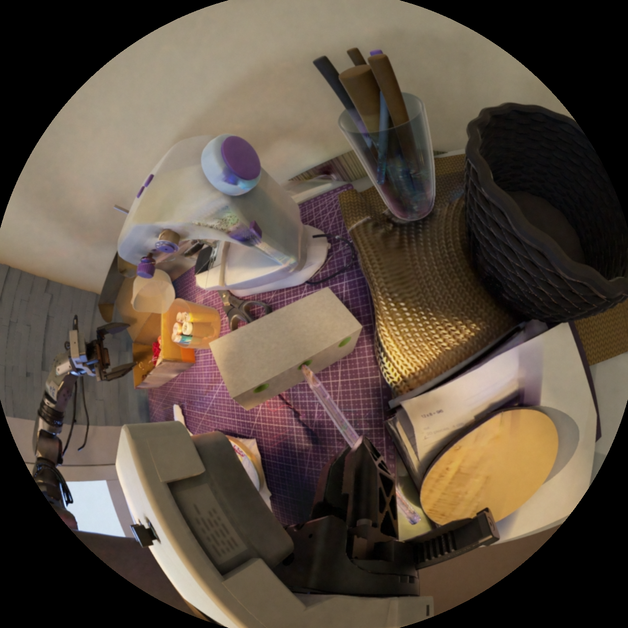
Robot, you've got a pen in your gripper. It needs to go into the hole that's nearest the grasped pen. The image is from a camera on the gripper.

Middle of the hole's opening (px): (304, 364)
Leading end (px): (302, 364)
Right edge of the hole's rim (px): (311, 360)
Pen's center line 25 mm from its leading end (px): (321, 393)
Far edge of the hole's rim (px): (306, 366)
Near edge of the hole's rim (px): (303, 362)
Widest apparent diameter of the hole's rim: 15 px
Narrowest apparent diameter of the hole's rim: 5 px
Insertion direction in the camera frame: [-0.53, -0.70, 0.48]
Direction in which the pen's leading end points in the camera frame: [-0.53, -0.70, 0.47]
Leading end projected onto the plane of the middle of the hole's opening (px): (300, 362)

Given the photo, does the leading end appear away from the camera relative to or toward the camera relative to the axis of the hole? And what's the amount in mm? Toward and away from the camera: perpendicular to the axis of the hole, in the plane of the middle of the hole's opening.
Can't tell exactly from this view: somewhere between 15 mm toward and 5 mm toward. A closer look or another angle would help.
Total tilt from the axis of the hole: 0.4°
